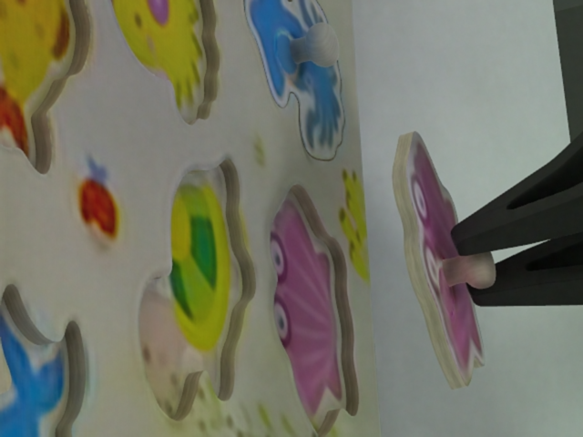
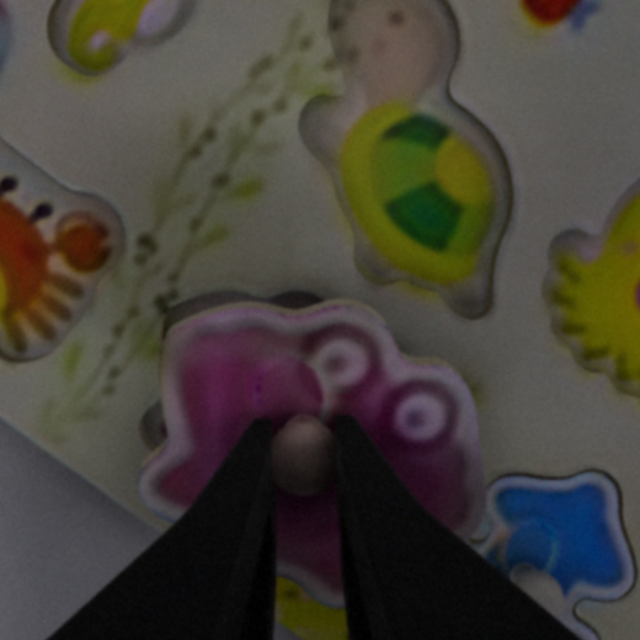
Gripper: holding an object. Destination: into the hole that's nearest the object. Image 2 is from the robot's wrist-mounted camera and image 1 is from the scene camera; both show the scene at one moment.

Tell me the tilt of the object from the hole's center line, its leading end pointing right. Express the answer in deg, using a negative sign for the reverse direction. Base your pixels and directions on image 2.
-1.0
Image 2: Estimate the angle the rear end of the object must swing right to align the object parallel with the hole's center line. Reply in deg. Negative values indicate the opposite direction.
-1.0
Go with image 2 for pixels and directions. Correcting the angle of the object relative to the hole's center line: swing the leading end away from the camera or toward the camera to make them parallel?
away
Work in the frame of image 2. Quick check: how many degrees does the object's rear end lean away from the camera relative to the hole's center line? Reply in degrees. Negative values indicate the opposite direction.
+5.3
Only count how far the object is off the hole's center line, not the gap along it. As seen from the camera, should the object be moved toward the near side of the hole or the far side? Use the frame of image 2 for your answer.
far
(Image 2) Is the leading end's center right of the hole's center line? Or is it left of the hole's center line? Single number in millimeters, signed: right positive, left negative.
+8
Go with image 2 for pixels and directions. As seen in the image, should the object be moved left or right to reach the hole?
Left
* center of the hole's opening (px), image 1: (313, 310)
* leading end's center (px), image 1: (431, 263)
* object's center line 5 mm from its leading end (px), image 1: (450, 258)
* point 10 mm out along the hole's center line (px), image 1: (349, 303)
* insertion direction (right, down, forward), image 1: [-0.91, 0.20, 0.35]
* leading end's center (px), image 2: (315, 441)
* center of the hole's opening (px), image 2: (277, 404)
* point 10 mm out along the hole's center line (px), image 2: (275, 420)
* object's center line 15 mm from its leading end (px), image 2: (319, 487)
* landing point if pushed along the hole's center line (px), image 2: (310, 380)
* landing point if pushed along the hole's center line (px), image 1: (298, 291)
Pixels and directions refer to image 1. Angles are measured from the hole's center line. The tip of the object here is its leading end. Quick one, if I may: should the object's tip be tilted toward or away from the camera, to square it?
Away
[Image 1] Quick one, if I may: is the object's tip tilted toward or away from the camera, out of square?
Toward
